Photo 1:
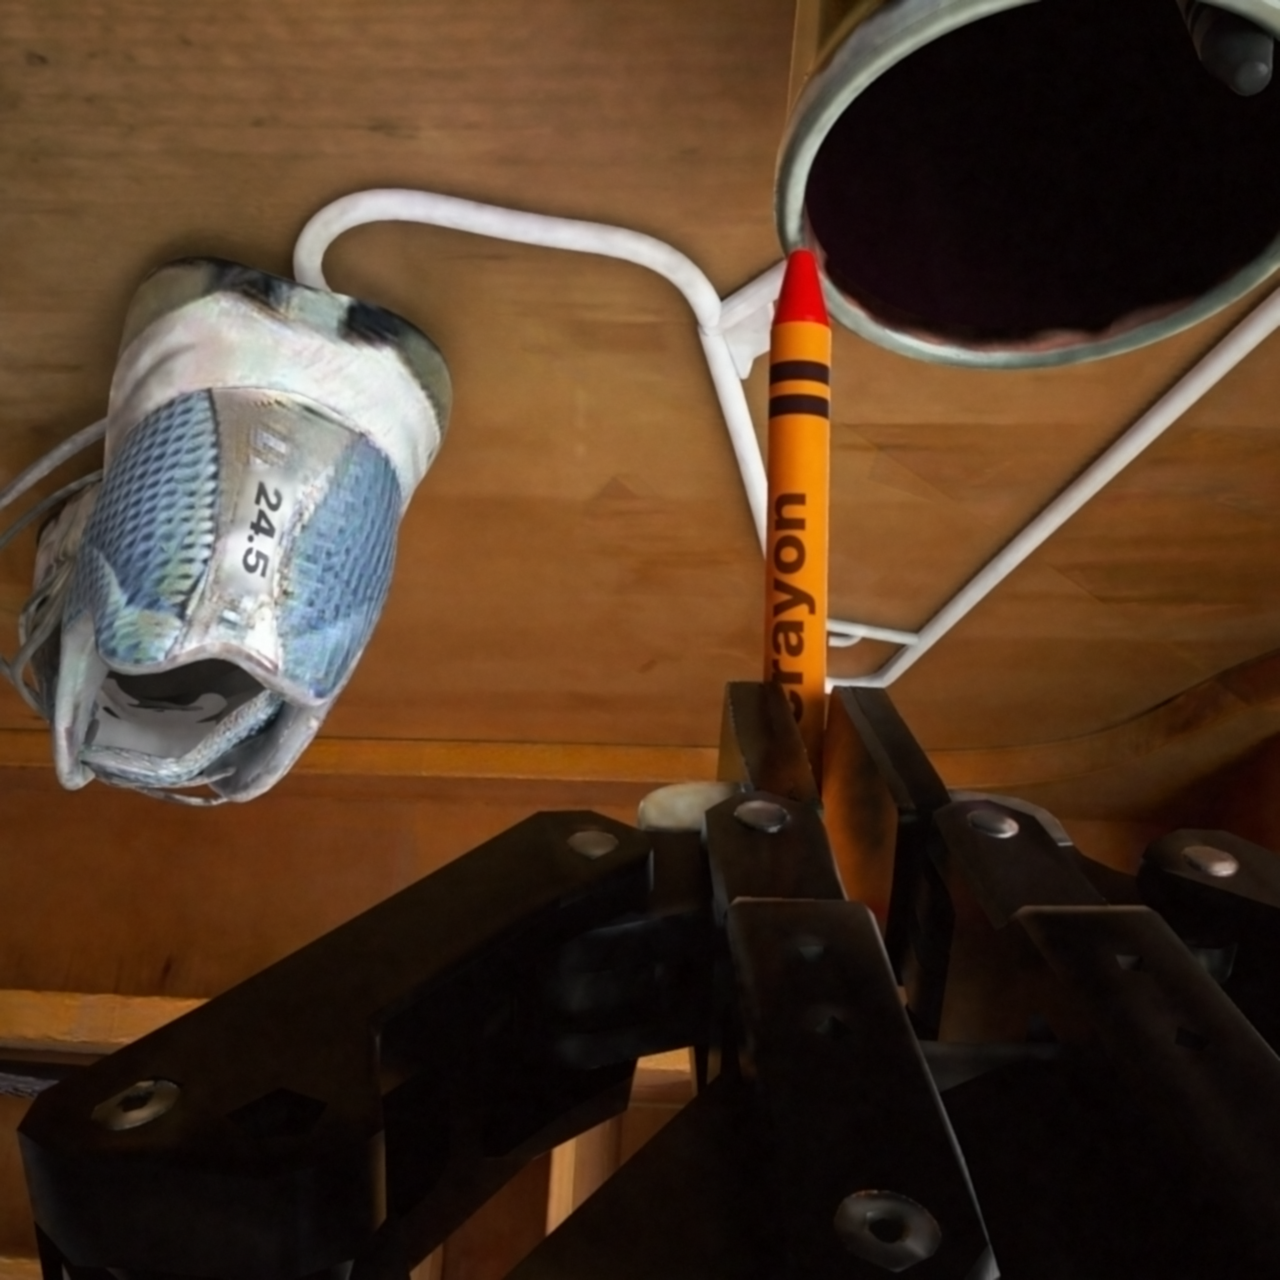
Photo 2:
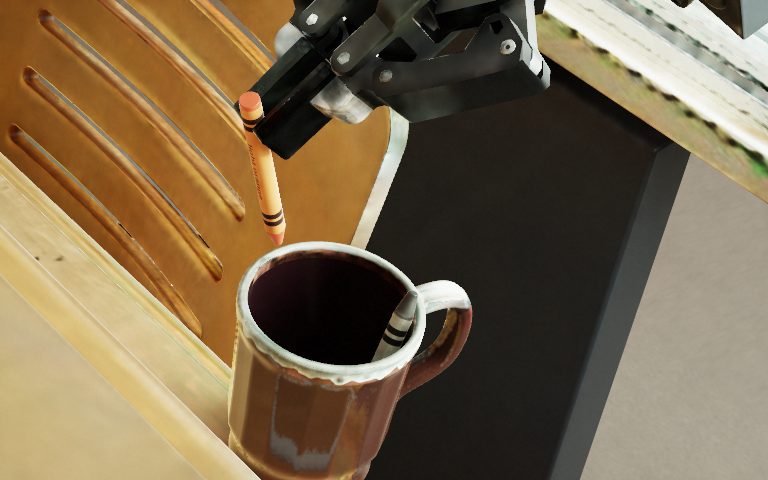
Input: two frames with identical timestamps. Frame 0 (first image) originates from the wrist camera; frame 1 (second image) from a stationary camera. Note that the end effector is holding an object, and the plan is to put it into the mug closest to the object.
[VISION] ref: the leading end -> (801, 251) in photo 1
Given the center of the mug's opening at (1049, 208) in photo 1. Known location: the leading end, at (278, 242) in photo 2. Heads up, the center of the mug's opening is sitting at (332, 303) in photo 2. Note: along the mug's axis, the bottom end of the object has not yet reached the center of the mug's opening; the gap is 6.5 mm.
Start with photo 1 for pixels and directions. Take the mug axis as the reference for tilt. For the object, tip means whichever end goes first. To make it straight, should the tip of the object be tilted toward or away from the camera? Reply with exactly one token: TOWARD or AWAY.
AWAY
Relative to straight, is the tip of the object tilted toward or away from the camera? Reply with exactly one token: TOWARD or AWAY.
TOWARD
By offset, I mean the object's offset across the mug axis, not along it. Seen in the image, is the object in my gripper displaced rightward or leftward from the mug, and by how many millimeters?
Leftward, 33.1 mm
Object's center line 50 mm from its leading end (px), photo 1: (795, 615)
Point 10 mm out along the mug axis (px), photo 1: (1054, 266)
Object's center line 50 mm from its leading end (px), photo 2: (262, 165)
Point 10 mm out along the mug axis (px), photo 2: (336, 284)
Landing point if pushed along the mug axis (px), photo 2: (276, 254)
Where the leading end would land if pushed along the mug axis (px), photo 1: (801, 215)
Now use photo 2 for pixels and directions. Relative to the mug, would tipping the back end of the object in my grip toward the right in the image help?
Yes
